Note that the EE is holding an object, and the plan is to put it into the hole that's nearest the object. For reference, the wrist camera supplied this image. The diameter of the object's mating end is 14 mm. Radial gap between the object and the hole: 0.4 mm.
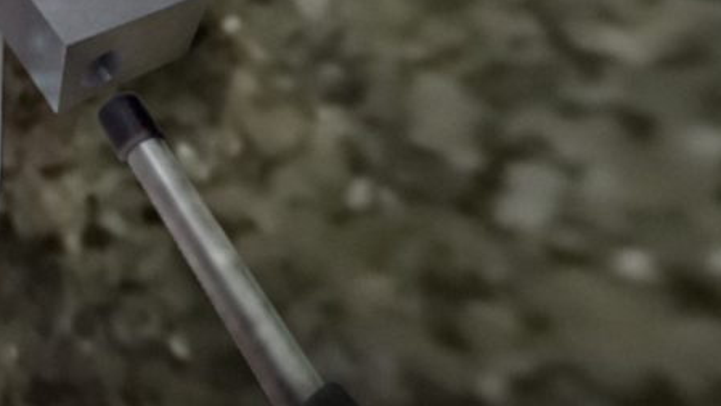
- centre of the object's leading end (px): (117, 106)
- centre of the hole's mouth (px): (103, 68)
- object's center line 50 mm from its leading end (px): (208, 256)
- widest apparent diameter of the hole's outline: 52 px
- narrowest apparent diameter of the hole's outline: 24 px
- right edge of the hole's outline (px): (124, 53)
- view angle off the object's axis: 56.7°
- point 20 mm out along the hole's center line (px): (143, 121)
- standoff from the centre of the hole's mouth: 9 mm
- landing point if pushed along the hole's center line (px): (101, 84)
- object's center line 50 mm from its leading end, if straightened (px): (226, 251)
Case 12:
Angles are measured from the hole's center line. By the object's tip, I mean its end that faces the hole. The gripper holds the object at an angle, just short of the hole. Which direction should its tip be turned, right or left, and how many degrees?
Left, 4.7 degrees
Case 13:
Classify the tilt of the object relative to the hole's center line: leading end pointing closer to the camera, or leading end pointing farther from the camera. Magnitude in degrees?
farther, 10.5°
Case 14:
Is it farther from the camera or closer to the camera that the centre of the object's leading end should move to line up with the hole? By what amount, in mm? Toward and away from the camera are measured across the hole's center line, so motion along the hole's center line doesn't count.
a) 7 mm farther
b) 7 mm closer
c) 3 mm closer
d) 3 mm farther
b
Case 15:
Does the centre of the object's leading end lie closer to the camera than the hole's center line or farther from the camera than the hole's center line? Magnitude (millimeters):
farther, 7 mm
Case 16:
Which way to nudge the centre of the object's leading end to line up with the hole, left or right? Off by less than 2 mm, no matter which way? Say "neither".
right
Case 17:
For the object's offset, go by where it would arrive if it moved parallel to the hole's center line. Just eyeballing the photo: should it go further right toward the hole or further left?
It should go further right.
